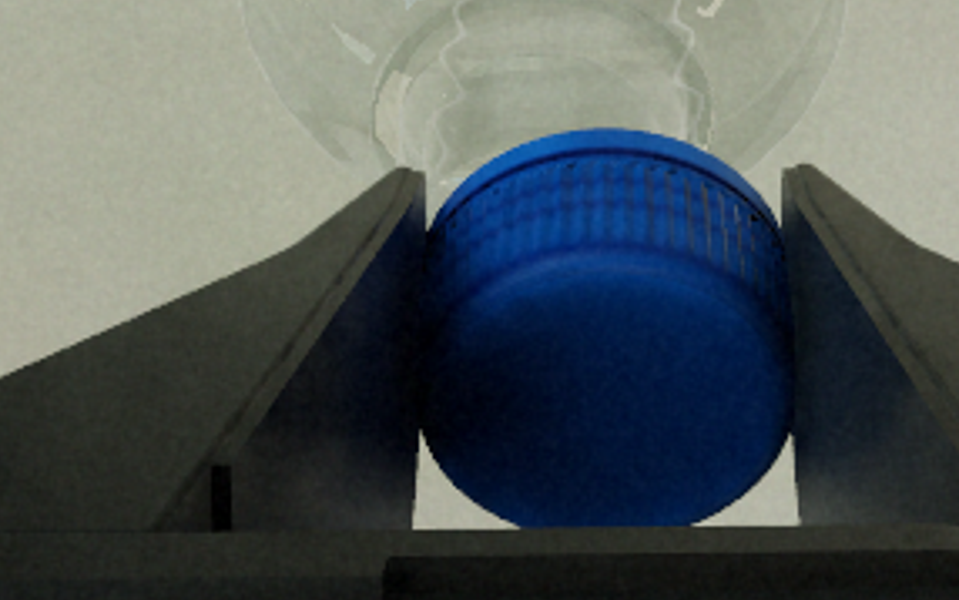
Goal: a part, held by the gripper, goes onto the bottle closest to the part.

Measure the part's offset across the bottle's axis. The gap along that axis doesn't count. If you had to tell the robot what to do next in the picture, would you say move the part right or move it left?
I'd say move it left.
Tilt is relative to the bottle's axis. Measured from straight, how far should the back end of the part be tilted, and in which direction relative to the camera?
4°, away from the camera
